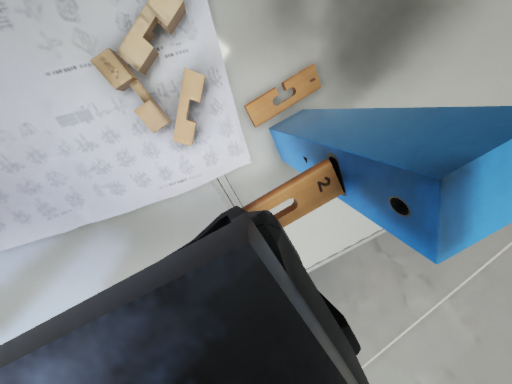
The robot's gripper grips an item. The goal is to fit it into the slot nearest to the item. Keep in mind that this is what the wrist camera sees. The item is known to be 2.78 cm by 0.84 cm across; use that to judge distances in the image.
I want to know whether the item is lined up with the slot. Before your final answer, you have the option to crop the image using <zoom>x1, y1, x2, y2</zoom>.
<zoom>250, 110, 370, 230</zoom>
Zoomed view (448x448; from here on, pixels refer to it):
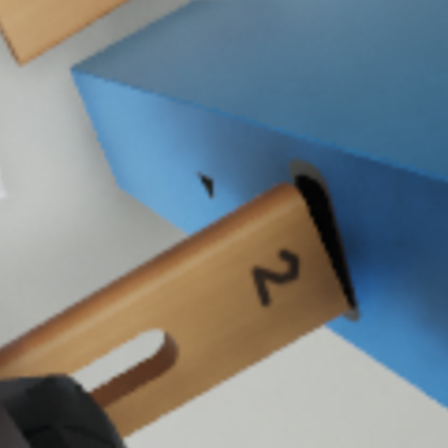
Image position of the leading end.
(314, 248)
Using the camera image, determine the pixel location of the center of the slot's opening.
(325, 243)
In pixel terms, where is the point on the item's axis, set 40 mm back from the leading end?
(124, 358)
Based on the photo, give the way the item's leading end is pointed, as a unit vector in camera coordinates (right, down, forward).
[0.86, -0.51, -0.07]
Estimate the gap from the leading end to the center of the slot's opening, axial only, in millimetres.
2.2 mm
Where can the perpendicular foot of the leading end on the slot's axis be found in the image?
(315, 249)
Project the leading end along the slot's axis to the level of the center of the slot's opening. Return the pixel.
(325, 242)
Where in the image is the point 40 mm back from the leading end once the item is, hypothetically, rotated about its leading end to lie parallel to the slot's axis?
(123, 353)
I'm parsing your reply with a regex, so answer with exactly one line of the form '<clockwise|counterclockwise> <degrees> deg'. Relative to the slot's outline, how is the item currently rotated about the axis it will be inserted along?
counterclockwise 8 deg
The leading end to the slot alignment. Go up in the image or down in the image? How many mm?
Down, 0.3 mm
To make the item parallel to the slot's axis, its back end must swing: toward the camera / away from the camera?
Toward
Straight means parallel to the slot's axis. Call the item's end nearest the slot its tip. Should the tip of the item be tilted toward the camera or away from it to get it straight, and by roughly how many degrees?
Away from the camera, 5°
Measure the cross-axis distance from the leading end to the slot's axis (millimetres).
0.4 mm
